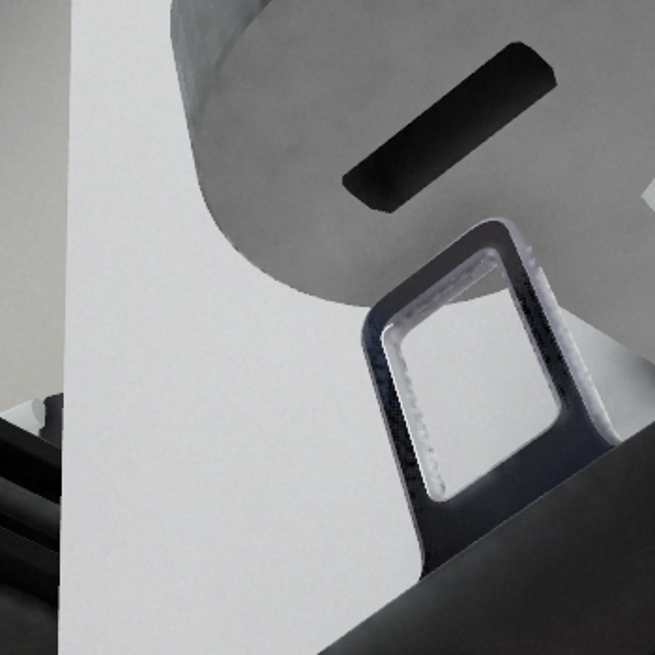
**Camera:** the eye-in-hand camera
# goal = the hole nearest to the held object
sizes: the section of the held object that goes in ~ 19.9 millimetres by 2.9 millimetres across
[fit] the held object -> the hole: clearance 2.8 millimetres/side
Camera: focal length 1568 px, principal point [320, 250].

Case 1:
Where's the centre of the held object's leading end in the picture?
[433, 266]
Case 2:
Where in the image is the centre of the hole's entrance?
[448, 131]
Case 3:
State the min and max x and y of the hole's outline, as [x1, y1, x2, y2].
[341, 43, 555, 212]
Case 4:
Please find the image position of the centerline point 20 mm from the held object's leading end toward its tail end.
[483, 403]
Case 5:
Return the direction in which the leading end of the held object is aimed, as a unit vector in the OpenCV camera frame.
[-0.17, -0.61, 0.78]
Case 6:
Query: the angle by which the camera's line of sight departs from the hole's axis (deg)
42°
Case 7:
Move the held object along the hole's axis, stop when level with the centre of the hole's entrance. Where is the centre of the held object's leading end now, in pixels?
[395, 154]
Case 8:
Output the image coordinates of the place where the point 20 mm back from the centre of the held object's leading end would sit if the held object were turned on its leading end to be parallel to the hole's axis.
[484, 417]
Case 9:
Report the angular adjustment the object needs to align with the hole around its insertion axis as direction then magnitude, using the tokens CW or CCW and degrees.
CCW 2
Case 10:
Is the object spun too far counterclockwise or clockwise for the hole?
Clockwise
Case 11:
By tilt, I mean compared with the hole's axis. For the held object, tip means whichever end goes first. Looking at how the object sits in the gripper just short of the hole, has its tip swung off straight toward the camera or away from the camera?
Its tip has swung 5° away from the camera.
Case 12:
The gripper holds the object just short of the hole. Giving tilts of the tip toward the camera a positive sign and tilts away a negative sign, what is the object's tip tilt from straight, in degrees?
-5°
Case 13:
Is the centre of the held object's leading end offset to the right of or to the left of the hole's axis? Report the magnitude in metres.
left, 0.006 m
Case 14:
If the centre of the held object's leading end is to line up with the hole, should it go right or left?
right
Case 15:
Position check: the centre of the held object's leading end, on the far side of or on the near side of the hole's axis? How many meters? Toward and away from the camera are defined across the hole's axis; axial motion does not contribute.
0.000 m
